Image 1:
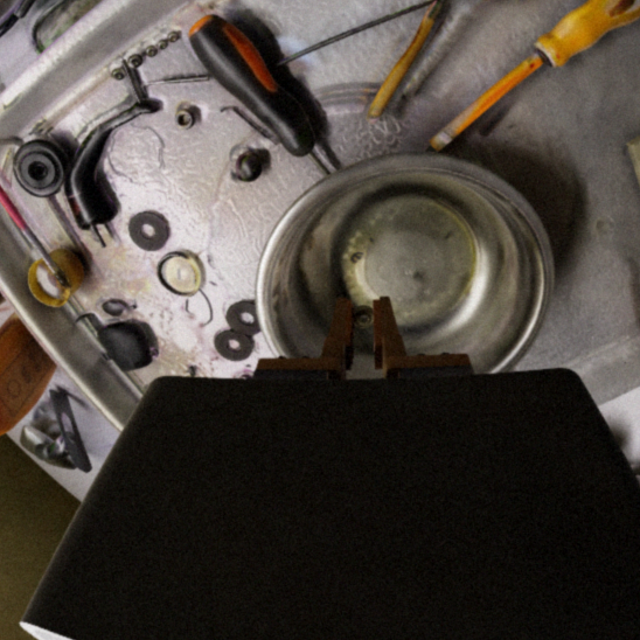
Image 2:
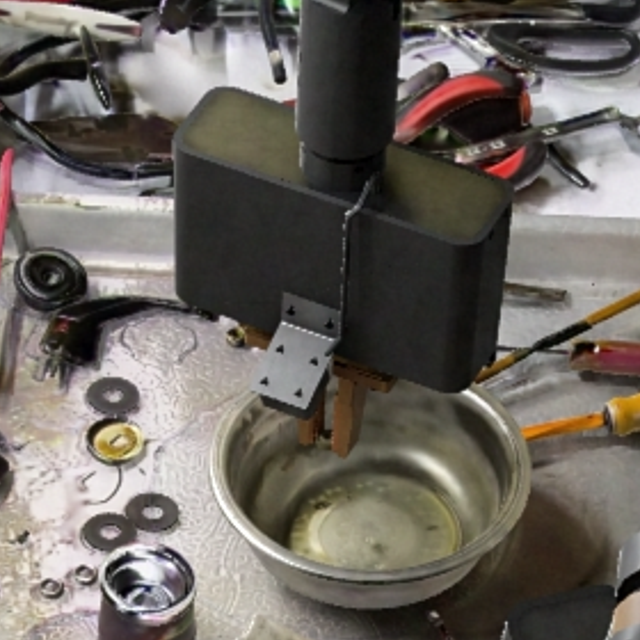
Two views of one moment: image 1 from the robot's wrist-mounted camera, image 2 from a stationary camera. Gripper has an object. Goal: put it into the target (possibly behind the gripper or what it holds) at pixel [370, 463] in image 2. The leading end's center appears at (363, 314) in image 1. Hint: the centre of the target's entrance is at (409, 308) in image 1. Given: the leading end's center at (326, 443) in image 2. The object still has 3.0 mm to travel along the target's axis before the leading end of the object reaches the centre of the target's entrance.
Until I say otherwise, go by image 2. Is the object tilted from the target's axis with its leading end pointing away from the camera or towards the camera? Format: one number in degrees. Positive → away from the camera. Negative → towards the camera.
-2
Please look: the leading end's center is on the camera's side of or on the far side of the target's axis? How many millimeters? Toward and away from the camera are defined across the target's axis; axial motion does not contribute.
8 mm to the far side
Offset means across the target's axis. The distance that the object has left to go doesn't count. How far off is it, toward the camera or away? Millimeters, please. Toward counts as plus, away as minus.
-8 mm
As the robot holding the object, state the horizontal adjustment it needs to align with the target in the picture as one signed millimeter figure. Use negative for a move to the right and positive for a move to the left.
-20 mm
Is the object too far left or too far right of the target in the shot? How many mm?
Left, 20 mm
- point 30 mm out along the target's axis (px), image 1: (417, 348)
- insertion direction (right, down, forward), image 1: [0.04, -0.44, 0.90]
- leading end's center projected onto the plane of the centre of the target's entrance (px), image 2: (326, 448)
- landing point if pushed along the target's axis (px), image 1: (363, 310)
